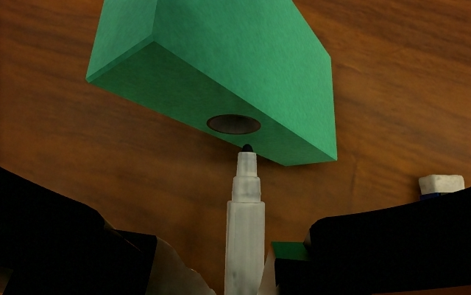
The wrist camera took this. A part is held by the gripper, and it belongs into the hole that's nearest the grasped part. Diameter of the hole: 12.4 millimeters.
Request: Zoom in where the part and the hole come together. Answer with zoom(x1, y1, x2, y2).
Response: zoom(150, 95, 350, 295)
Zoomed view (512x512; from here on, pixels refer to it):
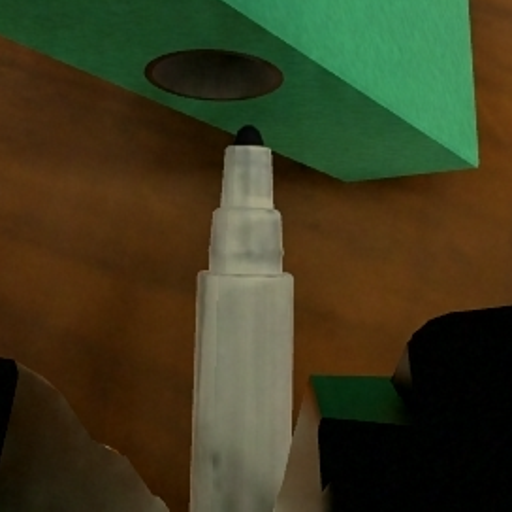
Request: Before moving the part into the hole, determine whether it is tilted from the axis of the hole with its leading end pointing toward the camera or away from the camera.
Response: Toward
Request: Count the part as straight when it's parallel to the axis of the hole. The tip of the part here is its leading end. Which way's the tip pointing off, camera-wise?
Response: Toward the camera.
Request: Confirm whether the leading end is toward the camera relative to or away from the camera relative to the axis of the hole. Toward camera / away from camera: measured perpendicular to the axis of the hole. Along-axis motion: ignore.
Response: Away
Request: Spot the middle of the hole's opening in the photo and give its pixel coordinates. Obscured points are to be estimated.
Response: [213, 77]
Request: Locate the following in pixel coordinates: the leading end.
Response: [248, 125]
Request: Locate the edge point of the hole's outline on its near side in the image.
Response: [213, 52]
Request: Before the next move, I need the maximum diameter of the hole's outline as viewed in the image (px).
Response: 123 px
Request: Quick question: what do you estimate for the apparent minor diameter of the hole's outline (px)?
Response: 45 px
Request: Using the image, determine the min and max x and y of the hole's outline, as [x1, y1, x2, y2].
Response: [152, 52, 274, 98]
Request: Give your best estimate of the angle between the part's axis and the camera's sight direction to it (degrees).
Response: 80.8 degrees
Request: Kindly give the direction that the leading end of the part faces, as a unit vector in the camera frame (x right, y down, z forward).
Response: [0.03, -0.99, 0.15]
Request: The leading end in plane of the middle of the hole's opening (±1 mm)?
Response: No
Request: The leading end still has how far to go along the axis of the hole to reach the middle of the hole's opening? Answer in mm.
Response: 3.9 mm
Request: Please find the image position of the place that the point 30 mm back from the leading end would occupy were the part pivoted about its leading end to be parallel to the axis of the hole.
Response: [237, 439]
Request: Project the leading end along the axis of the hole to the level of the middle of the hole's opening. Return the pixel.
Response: [250, 90]
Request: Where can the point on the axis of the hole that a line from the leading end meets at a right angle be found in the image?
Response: [211, 114]
